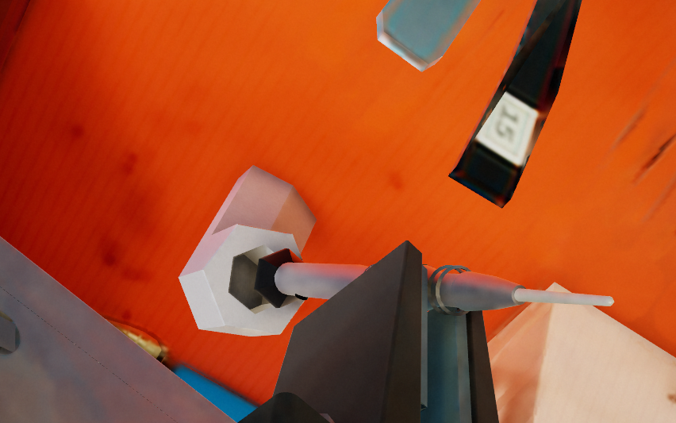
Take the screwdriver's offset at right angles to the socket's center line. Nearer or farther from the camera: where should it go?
nearer
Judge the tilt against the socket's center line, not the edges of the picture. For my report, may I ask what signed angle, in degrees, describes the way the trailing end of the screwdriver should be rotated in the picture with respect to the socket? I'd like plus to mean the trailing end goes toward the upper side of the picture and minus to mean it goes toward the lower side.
+6.4°
